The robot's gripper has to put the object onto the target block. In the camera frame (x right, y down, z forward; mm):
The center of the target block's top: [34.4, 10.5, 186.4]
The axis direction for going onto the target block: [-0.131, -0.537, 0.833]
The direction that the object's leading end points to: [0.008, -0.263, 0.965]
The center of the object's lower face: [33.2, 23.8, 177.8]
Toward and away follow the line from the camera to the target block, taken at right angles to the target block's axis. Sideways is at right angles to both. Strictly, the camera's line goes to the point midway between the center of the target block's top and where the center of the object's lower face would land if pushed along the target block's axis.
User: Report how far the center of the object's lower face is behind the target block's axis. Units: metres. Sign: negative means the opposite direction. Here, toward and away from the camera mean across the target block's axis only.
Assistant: +0.0046
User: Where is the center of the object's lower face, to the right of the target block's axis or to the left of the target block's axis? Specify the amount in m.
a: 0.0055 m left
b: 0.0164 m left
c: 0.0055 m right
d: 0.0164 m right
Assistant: a
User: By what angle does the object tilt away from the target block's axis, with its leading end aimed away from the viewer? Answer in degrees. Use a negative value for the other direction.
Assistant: +19
